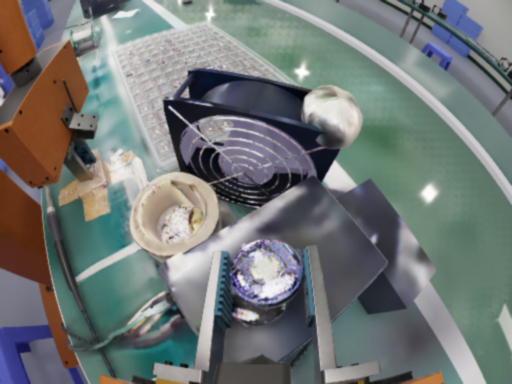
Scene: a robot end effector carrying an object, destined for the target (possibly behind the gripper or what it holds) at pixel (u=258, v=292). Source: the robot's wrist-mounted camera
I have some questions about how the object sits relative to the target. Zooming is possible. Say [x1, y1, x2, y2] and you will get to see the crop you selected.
[190, 200, 340, 350]
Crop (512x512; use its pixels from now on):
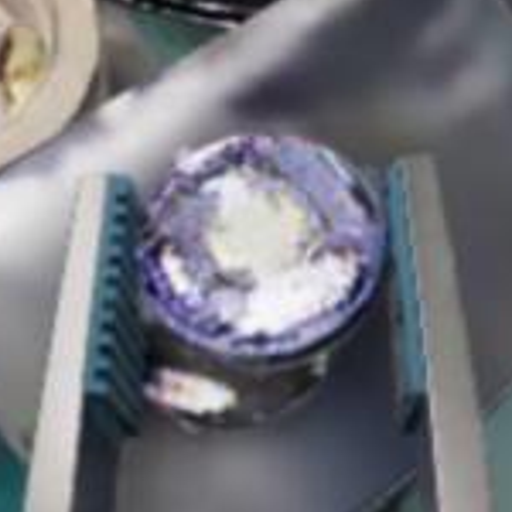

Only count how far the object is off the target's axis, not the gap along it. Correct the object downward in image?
Yes

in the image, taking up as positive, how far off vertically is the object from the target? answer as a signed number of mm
+10.2 mm

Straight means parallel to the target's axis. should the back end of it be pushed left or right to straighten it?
right

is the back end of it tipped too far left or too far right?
left

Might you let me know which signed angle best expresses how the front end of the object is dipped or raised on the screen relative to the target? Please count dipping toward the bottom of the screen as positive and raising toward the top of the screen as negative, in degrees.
+11°

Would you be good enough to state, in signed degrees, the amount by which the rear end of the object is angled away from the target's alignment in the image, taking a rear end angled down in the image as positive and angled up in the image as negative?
-11°
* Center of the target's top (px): (232, 314)
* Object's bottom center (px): (263, 256)
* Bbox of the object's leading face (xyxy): [144, 151, 384, 372]
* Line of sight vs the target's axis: 8°
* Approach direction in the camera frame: [-0.09, 0.50, 0.86]
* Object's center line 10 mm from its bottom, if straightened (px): (270, 246)
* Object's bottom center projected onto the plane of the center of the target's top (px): (258, 263)
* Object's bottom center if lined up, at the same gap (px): (236, 309)
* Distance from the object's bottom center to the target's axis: 11.4 mm
